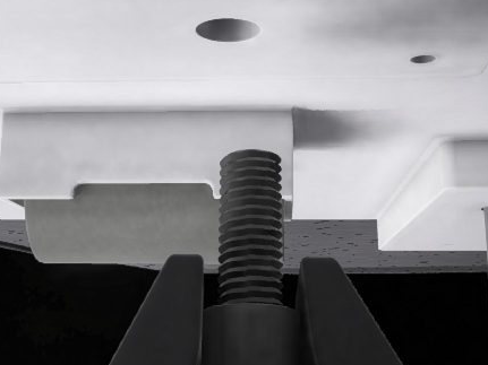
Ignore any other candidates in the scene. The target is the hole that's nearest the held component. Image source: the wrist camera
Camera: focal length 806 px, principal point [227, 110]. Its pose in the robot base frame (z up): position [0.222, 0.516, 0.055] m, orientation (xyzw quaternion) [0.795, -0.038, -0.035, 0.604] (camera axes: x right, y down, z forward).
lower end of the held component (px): [250, 160]
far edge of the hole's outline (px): [228, 42]
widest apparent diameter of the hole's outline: 63 px
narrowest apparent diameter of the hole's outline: 23 px
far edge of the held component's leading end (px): [250, 171]
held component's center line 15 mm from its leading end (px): [250, 271]
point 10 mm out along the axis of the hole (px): [227, 100]
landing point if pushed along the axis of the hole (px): [250, 30]
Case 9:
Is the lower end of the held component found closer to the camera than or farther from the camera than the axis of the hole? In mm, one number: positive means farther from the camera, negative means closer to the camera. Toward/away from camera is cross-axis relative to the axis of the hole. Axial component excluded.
-0.3
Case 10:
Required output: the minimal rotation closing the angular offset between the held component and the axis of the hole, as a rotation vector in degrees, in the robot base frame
[9, -1, 0]
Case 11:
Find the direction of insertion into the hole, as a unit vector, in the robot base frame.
[0.00, 0.00, -1.00]
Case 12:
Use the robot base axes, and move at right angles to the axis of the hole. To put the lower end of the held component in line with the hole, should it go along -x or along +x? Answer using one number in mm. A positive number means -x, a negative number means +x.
+3.1
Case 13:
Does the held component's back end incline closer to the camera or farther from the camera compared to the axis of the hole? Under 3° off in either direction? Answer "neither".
closer
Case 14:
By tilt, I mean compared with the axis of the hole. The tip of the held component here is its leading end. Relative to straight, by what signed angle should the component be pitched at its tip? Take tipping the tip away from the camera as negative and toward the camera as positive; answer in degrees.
+9.5°
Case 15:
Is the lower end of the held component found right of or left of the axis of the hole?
right
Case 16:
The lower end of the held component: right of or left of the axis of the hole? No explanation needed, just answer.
right
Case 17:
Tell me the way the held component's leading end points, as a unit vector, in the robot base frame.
[-0.01, -0.16, -0.99]
